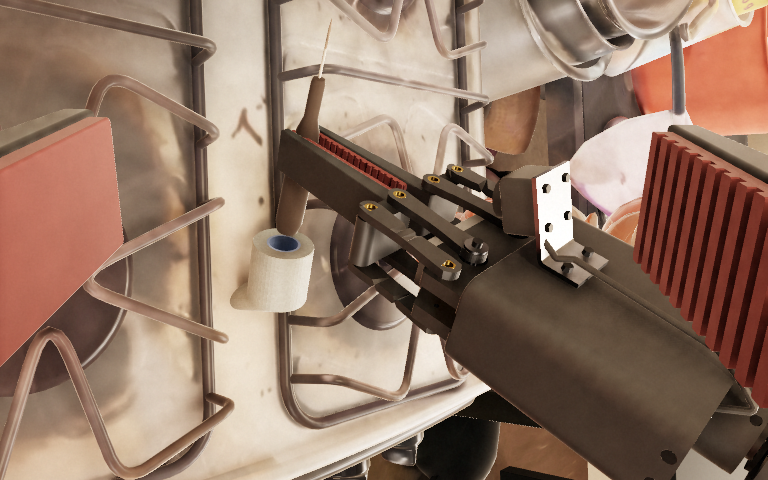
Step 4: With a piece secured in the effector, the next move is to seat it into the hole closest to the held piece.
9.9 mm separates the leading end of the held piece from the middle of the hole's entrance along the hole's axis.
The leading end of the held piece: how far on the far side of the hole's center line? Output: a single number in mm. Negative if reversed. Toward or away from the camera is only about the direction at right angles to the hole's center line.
-2.5
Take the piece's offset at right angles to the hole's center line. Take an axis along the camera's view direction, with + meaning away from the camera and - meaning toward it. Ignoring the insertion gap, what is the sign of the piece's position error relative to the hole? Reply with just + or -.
-
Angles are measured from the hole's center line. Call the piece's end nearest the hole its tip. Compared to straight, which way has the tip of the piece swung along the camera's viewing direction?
Away from the camera
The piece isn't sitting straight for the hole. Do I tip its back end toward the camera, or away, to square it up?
Away
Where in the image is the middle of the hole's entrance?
(283, 243)
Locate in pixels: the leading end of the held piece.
(286, 230)
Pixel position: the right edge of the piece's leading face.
(297, 232)
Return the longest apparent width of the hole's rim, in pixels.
29 px
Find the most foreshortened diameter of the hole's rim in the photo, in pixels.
15 px
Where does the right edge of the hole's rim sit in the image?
(298, 245)
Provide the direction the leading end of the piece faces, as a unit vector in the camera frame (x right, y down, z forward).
[-0.25, 0.78, 0.57]
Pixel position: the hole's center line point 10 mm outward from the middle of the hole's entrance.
(285, 228)
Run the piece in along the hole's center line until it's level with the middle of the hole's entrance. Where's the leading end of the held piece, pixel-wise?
(284, 245)
